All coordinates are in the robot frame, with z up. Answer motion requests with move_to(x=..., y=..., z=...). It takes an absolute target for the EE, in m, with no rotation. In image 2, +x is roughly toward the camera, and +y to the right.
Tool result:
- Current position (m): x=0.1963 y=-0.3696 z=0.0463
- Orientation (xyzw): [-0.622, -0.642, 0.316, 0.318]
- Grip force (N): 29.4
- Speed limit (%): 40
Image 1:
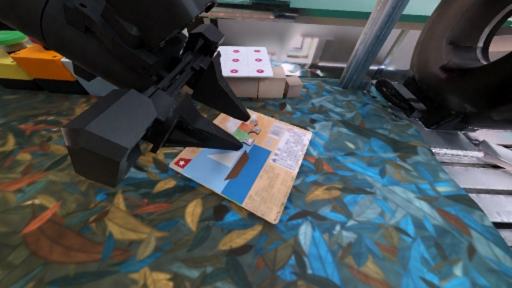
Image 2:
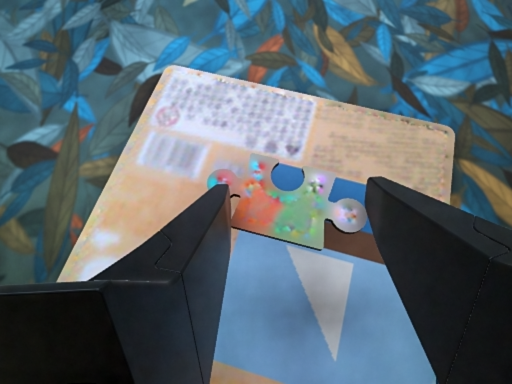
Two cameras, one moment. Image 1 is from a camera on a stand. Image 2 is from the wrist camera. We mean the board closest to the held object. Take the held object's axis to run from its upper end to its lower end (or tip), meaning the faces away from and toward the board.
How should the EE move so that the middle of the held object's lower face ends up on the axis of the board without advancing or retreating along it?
move_to(x=0.1952, y=-0.3760, z=0.0463)

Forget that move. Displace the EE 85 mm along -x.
move_to(x=0.1113, y=-0.3696, z=0.0463)
